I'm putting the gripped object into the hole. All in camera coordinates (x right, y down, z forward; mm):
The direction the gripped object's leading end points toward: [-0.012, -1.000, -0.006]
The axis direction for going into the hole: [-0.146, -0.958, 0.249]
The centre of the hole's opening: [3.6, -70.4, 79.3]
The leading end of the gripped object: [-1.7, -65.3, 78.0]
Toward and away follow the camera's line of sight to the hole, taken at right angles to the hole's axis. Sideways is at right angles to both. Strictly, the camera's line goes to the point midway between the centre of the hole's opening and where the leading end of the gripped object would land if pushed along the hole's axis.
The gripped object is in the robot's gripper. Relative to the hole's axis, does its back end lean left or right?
left
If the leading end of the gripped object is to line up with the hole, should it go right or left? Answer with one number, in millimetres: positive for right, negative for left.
5.9
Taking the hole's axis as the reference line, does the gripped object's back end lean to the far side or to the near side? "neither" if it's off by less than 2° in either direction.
far side
